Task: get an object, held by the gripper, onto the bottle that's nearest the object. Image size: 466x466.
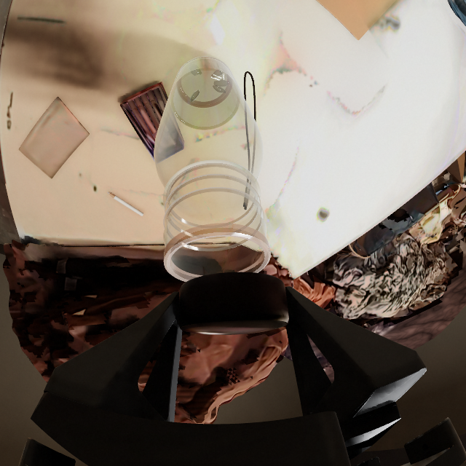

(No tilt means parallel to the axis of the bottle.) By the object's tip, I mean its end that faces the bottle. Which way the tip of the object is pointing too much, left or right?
It points too much to the right.
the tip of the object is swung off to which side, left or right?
right
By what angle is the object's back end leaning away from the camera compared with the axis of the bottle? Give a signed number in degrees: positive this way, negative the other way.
4.2
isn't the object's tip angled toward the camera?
yes
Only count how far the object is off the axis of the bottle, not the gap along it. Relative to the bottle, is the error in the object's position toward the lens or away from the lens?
Away from the lens
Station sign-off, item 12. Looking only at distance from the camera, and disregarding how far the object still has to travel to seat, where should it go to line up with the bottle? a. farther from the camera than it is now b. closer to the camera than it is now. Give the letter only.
b
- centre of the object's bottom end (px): (232, 290)
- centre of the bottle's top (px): (217, 265)
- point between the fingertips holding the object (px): (232, 299)
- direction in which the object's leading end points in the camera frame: [-0.05, -0.85, 0.52]
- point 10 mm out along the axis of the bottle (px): (219, 286)
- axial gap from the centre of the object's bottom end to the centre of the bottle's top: 4 mm
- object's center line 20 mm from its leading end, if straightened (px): (237, 328)
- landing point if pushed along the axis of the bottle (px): (231, 284)
